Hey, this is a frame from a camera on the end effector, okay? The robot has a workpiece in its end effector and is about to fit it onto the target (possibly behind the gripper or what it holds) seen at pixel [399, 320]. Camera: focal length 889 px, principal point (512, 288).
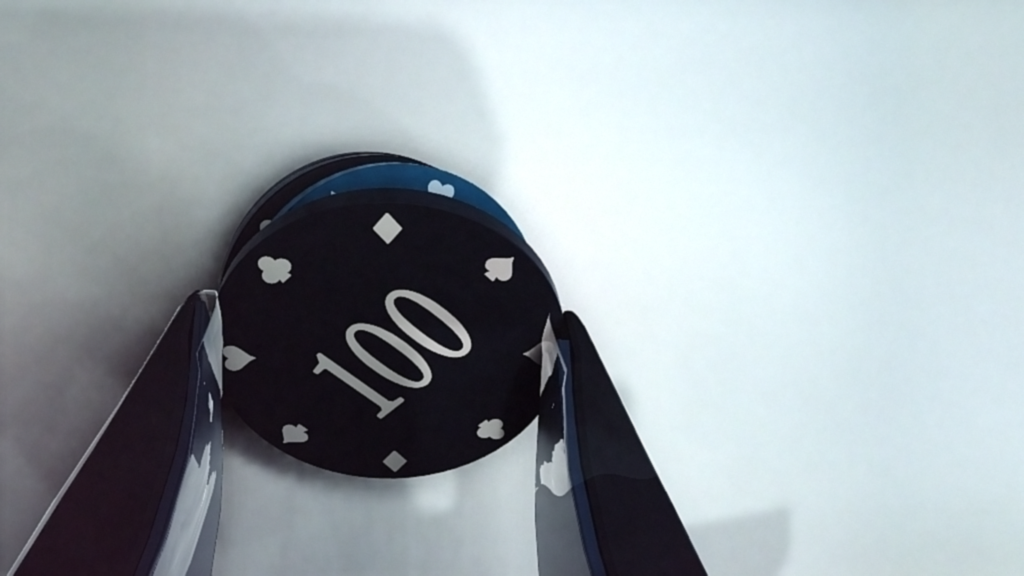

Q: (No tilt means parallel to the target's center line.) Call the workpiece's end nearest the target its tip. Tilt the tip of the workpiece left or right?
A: Left
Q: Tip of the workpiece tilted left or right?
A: Right
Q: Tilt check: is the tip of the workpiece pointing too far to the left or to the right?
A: right
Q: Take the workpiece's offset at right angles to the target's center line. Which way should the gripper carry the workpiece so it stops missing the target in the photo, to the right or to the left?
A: It should carry it to the right.
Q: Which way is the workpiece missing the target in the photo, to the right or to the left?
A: It's missing it to the left.
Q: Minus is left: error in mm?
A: -4 mm
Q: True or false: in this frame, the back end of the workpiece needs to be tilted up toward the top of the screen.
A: True
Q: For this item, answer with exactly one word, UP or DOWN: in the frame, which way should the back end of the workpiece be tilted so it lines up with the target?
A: UP
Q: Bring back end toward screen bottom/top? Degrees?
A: Toward screen top, 23°
